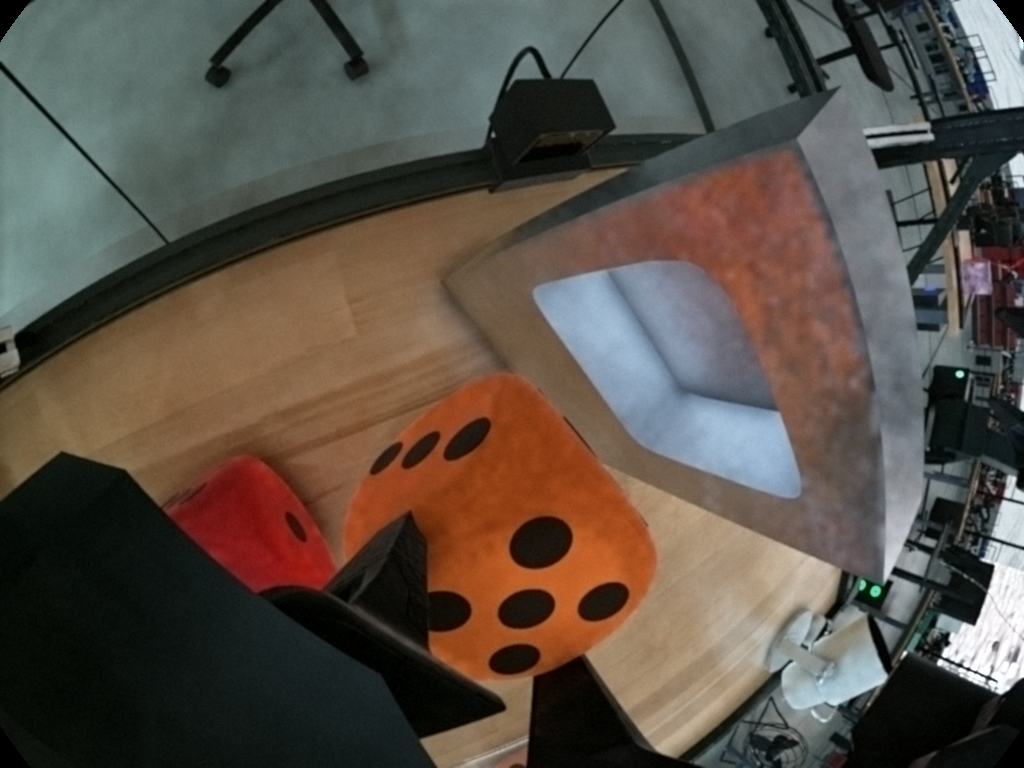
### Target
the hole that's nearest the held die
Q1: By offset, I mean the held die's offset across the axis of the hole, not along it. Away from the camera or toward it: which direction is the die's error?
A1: Away from the camera.

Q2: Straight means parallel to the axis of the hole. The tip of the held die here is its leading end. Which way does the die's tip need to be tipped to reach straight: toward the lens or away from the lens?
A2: Away from the lens, by 11°.

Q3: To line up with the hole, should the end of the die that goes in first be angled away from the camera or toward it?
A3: away

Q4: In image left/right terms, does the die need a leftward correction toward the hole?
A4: No

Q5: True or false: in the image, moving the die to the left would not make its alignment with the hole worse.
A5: False

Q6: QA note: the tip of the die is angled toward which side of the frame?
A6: Right
